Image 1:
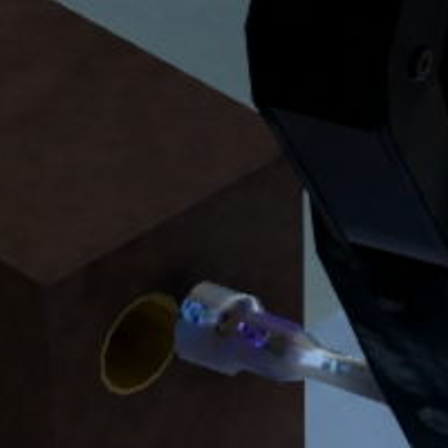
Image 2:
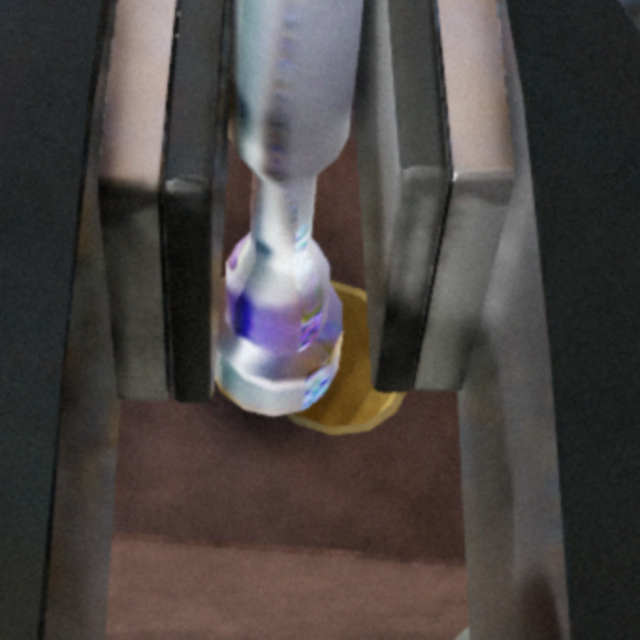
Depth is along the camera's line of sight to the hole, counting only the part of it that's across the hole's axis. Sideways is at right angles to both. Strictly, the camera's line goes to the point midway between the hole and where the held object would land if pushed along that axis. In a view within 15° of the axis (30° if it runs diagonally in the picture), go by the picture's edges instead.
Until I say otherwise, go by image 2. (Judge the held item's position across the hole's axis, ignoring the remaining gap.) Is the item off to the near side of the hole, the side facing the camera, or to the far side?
near
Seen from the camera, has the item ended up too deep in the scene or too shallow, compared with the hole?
Too shallow
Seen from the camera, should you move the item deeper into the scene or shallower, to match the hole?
Deeper
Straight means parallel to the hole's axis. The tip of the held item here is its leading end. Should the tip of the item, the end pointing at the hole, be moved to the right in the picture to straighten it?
No
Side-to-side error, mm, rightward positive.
-3.9 mm
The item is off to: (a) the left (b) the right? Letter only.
a
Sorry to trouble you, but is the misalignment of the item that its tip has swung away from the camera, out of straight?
Yes
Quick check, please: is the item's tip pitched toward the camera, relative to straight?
No
